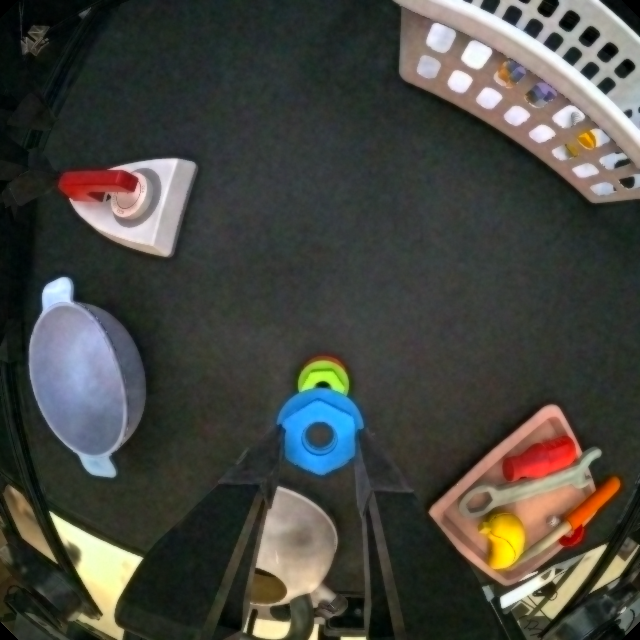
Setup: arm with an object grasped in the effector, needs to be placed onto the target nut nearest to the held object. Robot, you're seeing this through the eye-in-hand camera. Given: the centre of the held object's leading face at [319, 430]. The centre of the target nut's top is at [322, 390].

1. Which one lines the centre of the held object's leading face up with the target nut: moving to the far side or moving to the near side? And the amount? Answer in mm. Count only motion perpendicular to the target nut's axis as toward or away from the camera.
far side, 6 mm
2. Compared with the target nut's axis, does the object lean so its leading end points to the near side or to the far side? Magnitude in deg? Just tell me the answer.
far side, 11°
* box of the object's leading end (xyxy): [276, 387, 363, 470]
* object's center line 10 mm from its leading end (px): [319, 436]
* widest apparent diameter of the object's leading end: 87 px
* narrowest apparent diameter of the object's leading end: 82 px
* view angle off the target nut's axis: 17°
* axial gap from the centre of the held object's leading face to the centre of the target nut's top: 74 mm
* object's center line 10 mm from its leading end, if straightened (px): [318, 441]
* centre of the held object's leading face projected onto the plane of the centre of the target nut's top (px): [324, 381]
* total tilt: 11°
